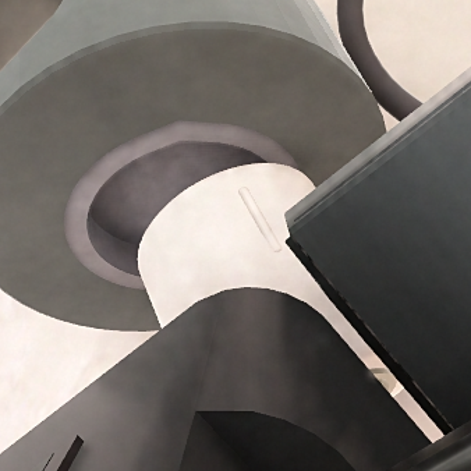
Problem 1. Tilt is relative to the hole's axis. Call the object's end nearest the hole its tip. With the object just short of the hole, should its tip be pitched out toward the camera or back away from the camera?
Back away from the camera
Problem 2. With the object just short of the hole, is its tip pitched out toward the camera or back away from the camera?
Out toward the camera
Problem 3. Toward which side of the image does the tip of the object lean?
Left
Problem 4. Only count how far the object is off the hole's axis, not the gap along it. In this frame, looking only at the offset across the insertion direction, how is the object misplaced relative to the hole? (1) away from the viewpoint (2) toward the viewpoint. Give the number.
1
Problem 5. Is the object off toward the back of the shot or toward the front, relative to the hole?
Toward the back
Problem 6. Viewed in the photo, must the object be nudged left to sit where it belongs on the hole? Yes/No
Yes
